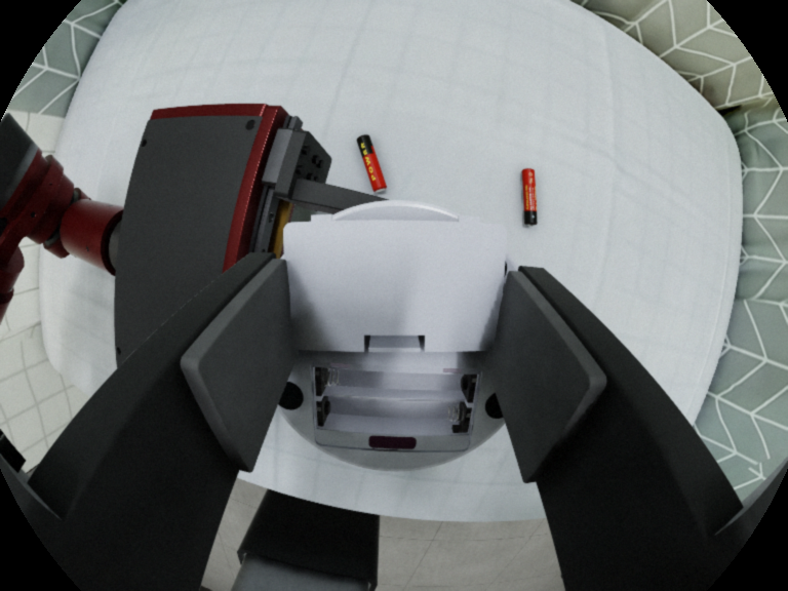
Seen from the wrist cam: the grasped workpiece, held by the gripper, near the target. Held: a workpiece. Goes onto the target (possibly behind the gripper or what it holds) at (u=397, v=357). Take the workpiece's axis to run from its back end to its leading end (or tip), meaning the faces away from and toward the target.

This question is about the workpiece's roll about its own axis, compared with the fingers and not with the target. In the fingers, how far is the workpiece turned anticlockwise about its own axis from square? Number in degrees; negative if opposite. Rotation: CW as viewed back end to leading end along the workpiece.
+3
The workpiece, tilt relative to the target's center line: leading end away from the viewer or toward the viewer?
Toward
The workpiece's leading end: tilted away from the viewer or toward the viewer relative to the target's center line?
Toward
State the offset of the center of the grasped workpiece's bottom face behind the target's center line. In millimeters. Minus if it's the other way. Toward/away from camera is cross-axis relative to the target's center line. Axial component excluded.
-9.4
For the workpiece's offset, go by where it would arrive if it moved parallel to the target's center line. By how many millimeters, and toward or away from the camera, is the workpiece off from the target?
9.4 mm toward the camera.
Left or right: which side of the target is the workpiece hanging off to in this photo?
left
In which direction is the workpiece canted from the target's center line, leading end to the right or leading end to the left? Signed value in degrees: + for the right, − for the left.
0
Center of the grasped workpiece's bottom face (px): [394, 329]
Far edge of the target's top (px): [403, 473]
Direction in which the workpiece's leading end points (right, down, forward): [-0.01, -0.25, 0.97]
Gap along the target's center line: 4.8 mm
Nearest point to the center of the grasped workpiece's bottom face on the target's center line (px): [398, 363]
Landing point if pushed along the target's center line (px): [394, 325]
